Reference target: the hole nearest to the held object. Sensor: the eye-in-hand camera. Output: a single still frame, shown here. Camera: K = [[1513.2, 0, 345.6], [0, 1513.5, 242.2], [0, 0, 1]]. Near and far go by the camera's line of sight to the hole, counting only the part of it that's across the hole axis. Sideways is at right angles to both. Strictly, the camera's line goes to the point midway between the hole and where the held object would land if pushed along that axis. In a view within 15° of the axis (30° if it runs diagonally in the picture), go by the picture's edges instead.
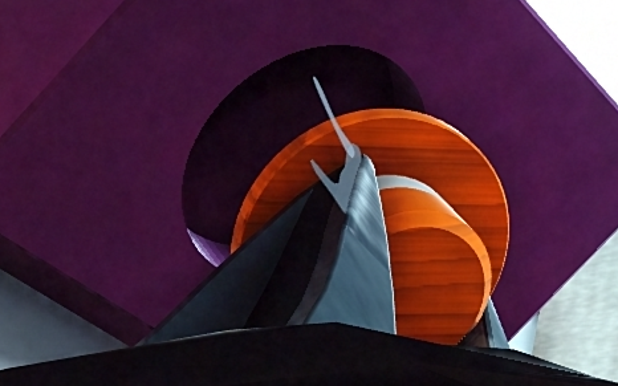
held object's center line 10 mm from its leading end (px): (396, 276)
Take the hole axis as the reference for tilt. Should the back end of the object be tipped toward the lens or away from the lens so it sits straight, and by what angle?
Away from the lens, 14°
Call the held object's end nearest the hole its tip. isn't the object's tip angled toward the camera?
no
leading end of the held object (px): (368, 243)
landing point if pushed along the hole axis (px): (302, 168)
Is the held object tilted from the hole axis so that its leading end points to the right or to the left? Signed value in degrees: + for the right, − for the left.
1
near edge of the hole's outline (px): (236, 86)
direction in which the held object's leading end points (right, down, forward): [-0.31, -0.40, 0.86]
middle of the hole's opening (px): (308, 168)
